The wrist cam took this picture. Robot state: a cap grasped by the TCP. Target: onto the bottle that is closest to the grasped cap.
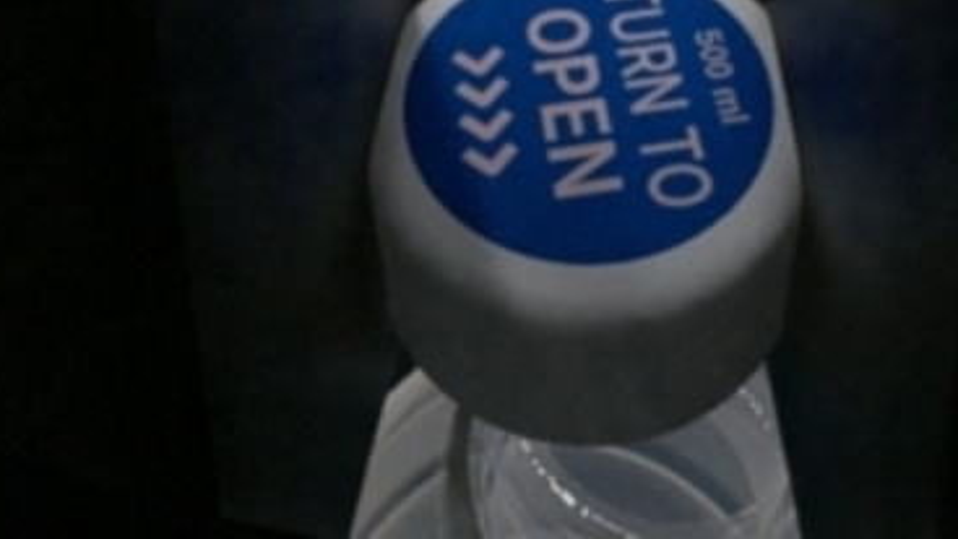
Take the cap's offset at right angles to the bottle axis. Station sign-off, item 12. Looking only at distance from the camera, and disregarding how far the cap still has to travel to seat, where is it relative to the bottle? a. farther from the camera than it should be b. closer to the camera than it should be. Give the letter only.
a
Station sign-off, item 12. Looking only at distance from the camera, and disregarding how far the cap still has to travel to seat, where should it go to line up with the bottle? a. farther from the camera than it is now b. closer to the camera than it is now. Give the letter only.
b
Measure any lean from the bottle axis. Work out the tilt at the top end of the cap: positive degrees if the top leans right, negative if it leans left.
-5°
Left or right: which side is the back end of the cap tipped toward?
Left
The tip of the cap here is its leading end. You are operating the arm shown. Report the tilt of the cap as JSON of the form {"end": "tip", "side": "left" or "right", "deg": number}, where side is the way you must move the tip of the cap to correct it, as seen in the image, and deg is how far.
{"end": "tip", "side": "left", "deg": 5}
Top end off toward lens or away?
toward
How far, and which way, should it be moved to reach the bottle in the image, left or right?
7.7 mm right
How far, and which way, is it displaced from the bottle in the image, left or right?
7.7 mm left
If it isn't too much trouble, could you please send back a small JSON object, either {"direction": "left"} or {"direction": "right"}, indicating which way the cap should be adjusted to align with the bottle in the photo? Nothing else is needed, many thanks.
{"direction": "right"}
